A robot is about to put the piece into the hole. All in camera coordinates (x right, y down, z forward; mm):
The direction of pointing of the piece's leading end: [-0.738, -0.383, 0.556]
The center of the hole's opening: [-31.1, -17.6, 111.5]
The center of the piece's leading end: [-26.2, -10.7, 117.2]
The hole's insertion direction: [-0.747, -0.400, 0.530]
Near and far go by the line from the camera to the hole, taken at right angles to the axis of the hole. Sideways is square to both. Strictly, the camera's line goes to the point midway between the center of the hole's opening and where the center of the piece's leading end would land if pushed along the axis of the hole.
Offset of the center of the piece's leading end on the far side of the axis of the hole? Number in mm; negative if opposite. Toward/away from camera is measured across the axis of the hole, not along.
8.9
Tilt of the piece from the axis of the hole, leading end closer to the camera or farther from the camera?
farther
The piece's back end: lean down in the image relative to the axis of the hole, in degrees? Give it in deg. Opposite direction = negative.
-1
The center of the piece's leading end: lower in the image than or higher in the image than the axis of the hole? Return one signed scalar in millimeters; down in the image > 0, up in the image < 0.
3.6
